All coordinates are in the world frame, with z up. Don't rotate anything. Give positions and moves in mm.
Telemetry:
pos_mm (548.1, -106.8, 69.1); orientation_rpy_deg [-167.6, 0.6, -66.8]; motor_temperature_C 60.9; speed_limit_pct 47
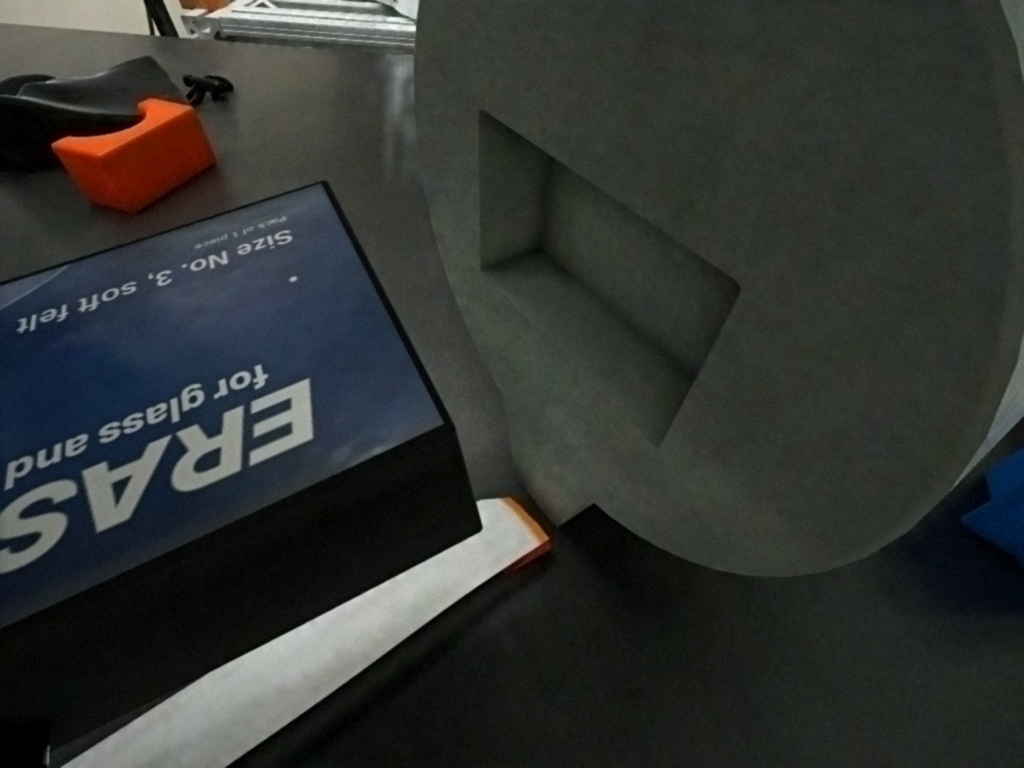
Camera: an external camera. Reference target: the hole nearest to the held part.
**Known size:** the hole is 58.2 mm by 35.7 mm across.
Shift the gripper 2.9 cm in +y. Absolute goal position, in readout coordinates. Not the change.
(548.1, -77.8, 69.1)

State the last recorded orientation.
[-167.6, 0.6, -66.8]
